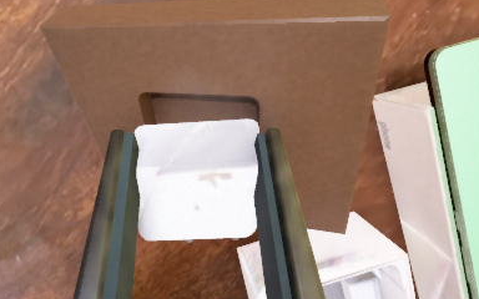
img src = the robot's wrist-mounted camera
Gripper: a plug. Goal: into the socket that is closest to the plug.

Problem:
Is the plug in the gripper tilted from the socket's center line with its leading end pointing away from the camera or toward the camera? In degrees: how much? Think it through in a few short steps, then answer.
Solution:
Leading end at (196, 158)
20 mm back along its center line: (196, 204)
If it were straight, that would be at (182, 203)
The difference has a component of 1.8 px toward the camera
At about 1.54 px/mm, that's 1.8 / 1.54 = 1.2 mm
Its tail end leans asin(1.2 / 20) = 3° that way, so its leading end points away from the camera
Answer: 3° away

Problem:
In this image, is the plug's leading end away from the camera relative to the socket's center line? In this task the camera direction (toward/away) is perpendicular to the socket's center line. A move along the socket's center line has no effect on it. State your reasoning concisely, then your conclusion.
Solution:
Leading end at (196, 158), socket at (199, 138)
Gap along the axis ≈ 8.1 mm
Pushed straight in, it lands at (201, 142)
Its miss has a component of 4.0 px away from the camera
Scale that way ≈ 1.61 px/mm
Offset = 4.0 / 1.61 = 2.5 mm
Answer: yes

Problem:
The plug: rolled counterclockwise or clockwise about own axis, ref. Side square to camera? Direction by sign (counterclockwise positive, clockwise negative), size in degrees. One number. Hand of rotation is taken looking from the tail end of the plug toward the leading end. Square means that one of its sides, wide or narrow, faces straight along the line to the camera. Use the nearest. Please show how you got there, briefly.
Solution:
Across its leading end, its midline runs from (139, 161) to (254, 155)
Square to the camera, that would run from (138, 157) to (254, 158)
So it's rolled about 5° counterclockwise
Answer: 5

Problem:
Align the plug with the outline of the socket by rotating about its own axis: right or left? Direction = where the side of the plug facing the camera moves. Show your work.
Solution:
Across its leading end, its midline runs from (139, 161) to (254, 155)
Matched to the socket, that would run from (140, 163) to (254, 152)
So it's rolled about 4° right
Answer: left
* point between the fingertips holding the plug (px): (195, 147)
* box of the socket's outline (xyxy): [130, 91, 263, 180]
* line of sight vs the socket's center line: 49°
